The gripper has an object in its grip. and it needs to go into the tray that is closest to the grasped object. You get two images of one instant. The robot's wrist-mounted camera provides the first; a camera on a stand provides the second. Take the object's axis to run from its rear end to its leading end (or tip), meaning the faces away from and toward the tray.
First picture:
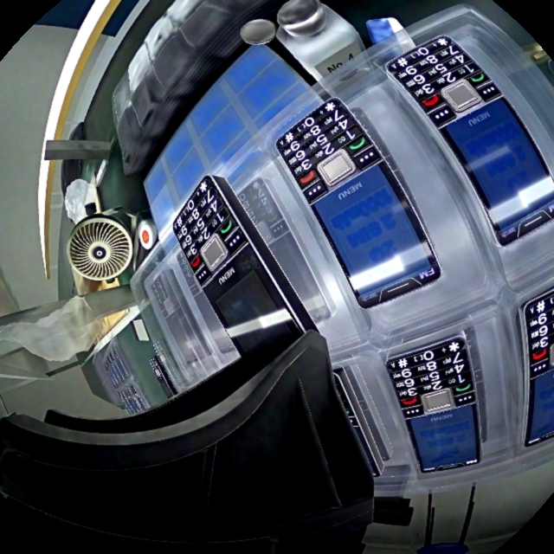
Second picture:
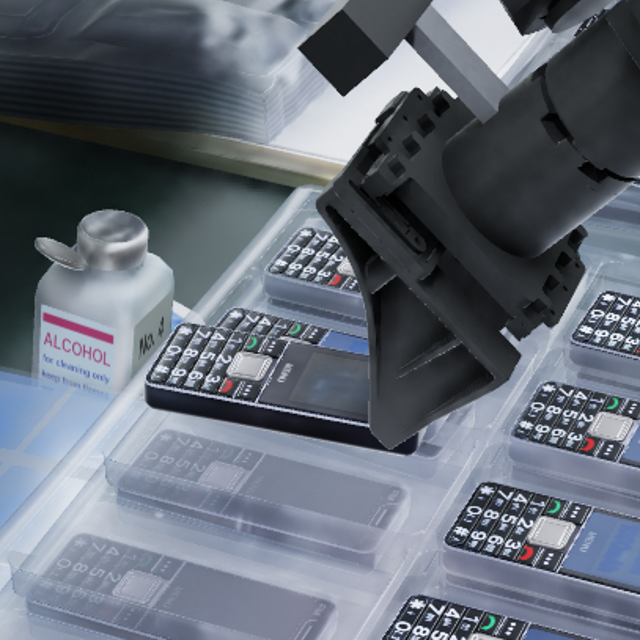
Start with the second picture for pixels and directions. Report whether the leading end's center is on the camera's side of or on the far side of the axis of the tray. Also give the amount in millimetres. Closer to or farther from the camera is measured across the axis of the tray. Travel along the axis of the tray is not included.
0.4 mm to the far side

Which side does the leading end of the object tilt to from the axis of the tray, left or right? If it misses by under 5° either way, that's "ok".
ok

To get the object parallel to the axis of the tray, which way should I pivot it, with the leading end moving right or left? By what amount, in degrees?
0°

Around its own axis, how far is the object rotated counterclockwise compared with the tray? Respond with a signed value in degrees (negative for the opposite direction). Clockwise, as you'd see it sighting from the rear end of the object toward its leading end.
6

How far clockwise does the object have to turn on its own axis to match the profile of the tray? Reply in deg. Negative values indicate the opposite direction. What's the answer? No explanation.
6

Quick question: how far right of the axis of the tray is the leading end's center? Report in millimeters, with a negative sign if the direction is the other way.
0.6
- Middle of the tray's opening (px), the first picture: [265, 269]
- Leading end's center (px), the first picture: [246, 276]
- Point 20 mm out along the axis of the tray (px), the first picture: [246, 276]
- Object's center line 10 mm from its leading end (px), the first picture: [235, 280]
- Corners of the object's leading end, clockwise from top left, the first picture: [225, 175], [331, 347], [270, 370], [187, 224]
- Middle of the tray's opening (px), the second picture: [290, 444]
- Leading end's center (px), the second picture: [293, 403]
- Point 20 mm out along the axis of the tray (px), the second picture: [291, 404]
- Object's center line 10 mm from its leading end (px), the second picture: [293, 383]
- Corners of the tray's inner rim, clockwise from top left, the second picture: [175, 359], [483, 433], [417, 538], [93, 455]
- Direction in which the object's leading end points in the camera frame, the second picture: [-0.04, 0.85, 0.52]
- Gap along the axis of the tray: 20.3 mm
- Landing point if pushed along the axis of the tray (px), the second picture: [291, 443]
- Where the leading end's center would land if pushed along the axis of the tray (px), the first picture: [266, 270]

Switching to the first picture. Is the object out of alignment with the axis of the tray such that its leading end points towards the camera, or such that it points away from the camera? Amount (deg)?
0°

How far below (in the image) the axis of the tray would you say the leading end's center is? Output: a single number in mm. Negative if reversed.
0.3
